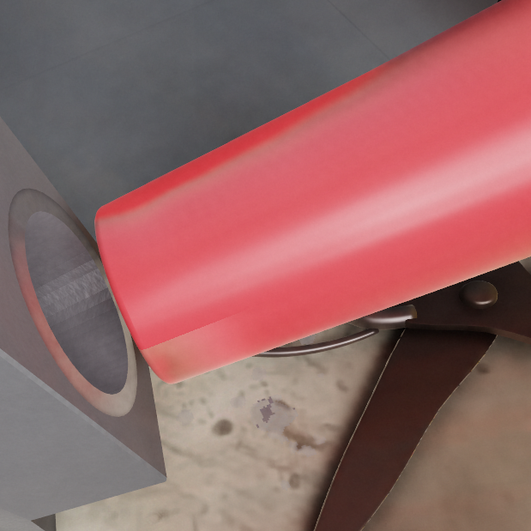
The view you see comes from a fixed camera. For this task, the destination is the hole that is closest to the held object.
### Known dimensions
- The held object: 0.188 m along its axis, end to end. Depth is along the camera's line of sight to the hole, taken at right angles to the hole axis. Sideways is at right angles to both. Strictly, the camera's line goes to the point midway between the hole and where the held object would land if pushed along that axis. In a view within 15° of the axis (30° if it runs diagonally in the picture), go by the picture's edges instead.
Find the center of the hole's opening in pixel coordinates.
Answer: (83, 303)
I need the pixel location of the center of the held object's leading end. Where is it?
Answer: (135, 299)
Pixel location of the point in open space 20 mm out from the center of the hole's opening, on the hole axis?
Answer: (174, 259)
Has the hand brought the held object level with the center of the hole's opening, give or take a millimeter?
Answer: no
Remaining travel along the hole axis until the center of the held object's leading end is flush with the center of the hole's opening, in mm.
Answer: 9.8 mm
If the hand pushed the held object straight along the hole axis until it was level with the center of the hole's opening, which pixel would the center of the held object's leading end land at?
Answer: (93, 319)
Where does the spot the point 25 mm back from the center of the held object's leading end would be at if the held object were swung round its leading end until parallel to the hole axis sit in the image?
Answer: (260, 241)
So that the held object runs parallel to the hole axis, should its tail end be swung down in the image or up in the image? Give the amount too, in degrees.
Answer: up, 1°
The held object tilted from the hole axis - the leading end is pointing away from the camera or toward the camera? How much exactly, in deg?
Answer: toward, 4°
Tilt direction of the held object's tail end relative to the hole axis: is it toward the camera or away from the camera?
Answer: away
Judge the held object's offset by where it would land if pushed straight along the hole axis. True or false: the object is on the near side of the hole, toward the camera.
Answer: False
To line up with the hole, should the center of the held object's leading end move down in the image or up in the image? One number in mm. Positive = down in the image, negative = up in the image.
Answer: -3.7
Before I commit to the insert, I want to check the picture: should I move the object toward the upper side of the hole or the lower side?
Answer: Move it toward the upper side in the picture.
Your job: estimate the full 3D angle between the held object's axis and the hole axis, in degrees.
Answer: 4°
